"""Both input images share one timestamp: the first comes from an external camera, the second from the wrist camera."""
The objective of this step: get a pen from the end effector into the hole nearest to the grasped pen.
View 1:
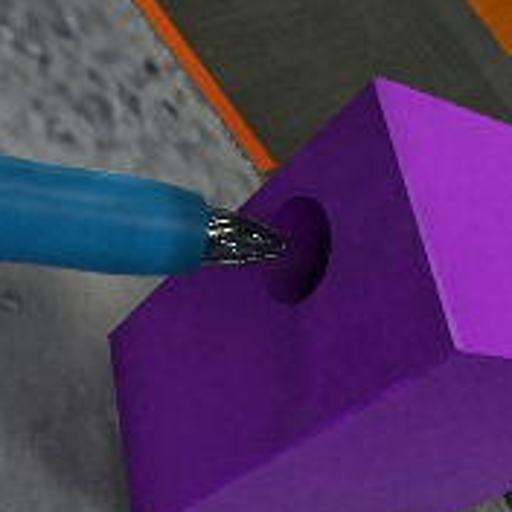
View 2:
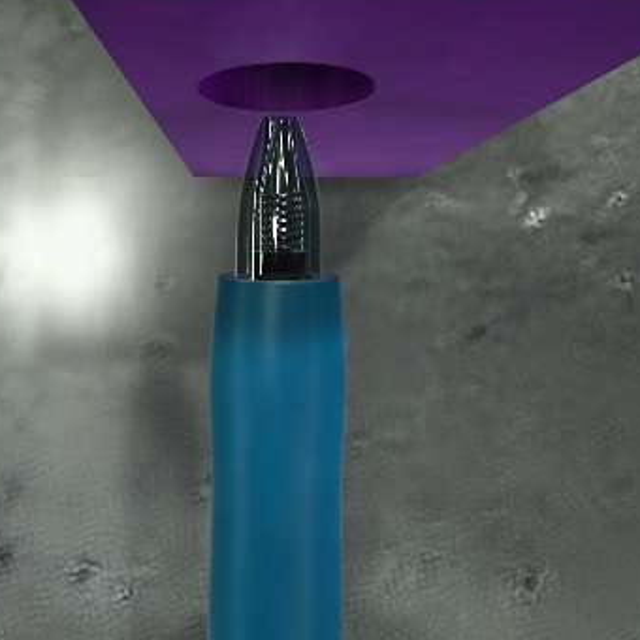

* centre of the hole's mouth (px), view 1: (294, 250)
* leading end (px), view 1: (279, 245)
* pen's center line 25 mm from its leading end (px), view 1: (81, 219)
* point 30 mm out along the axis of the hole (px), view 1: (64, 204)
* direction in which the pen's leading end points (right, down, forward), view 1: [0.86, 0.05, 0.51]
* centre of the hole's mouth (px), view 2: (285, 90)
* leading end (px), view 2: (279, 117)
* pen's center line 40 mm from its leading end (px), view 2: (277, 604)
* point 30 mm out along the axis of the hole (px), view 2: (282, 478)
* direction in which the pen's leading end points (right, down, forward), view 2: [0.00, -0.99, -0.11]
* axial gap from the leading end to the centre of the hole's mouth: 2.1 mm
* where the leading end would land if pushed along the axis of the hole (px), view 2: (280, 90)
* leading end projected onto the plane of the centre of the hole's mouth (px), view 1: (293, 248)
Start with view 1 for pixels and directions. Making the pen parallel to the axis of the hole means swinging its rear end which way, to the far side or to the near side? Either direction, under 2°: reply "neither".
near side
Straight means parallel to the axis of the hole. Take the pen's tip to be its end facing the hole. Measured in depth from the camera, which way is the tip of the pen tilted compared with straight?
Toward the camera
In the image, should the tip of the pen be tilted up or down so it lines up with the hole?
down
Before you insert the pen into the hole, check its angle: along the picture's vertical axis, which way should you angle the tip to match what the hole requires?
Down
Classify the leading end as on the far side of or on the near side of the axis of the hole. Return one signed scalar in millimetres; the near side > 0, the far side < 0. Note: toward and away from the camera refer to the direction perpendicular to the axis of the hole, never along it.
-0.3
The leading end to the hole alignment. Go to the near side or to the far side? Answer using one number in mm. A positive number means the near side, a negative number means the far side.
0.3
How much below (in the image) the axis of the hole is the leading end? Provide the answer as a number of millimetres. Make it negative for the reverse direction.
-0.3
